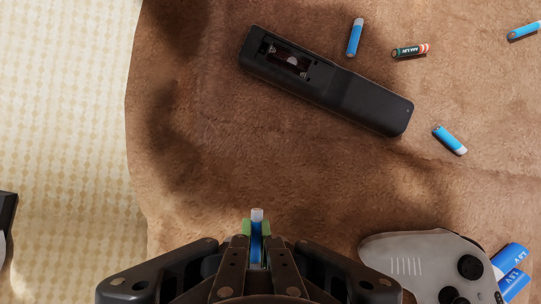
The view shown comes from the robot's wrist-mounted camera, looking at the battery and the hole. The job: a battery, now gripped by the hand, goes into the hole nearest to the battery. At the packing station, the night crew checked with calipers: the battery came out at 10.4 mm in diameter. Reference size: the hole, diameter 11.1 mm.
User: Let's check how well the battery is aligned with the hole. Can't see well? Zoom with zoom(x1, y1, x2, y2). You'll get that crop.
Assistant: zoom(200, 204, 300, 304)
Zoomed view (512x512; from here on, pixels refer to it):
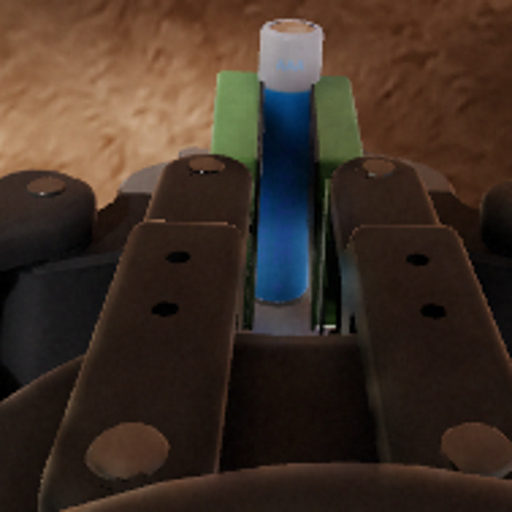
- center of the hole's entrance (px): (276, 289)
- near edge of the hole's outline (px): (275, 307)
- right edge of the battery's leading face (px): (307, 294)
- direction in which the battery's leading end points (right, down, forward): [-0.06, 1.00, -0.02]
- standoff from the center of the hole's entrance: 0.10 cm
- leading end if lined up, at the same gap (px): (277, 283)
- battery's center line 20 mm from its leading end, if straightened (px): (285, 173)
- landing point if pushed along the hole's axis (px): (276, 299)

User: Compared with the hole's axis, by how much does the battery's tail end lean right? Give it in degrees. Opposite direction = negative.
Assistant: -1

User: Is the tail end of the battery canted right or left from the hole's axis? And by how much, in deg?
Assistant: 1 degree left

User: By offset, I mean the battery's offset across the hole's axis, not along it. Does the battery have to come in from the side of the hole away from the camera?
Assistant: No

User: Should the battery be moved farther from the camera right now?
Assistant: Yes
